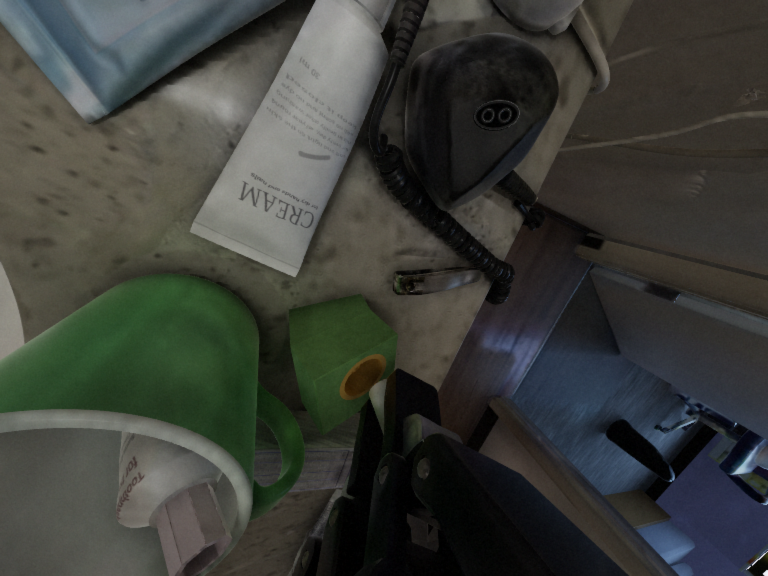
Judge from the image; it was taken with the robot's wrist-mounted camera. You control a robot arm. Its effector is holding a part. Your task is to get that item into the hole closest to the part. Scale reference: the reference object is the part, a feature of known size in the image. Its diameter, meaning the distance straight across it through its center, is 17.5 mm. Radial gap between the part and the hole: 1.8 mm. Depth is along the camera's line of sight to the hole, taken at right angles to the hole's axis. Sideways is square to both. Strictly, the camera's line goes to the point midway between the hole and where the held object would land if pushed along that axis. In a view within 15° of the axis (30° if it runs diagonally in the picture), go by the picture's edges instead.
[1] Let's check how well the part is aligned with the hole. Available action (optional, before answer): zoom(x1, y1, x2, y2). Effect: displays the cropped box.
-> zoom(320, 310, 420, 410)
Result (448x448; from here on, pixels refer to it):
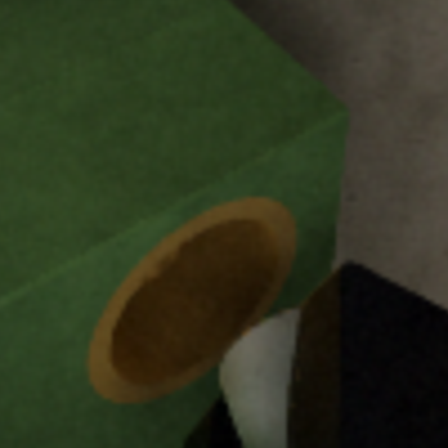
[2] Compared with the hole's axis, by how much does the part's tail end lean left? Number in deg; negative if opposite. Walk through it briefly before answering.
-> Leading end at [300, 347]
10 mm back along its center line: [332, 442]
If it were straight, that would be at [367, 421]
The difference has a component of 40.1 px left
At about 10.91 px/mm, that's 40.1 / 10.91 = 3.7 mm
Its tail end leans asin(3.7 / 10) = 22° that way, so its leading end points right
Answer: +22
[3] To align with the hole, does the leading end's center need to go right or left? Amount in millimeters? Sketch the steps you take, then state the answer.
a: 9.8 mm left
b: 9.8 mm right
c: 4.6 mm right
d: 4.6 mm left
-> Leading end at [300, 347], hole at [197, 301]
Gap along the axis ≈ 9.7 mm
Pushed straight in, it lands at [242, 282]
Its miss has a component of 46.4 px right
Scale that way ≈ 10.0 px/mm
Offset = 46.4 / 10.0 = 4.6 mm
Answer: d
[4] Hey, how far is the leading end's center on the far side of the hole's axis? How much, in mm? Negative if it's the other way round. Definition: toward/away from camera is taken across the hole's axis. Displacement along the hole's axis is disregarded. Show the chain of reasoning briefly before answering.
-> Leading end at [300, 347], hole at [197, 301]
Gap along the axis ≈ 9.7 mm
Pushed straight in, it lands at [242, 282]
Its miss has a component of 17.4 px to the far side
Scale that way ≈ 4.78 px/mm
Offset = 17.4 / 4.78 = 3.6 mm
Answer: +3.6
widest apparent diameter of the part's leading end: 174 px
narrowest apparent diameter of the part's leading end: 84 px
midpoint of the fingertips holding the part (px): [348, 391]
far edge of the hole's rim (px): [230, 337]
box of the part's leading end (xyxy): [217, 296, 381, 396]
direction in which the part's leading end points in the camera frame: [-0.29, -0.64, 0.71]
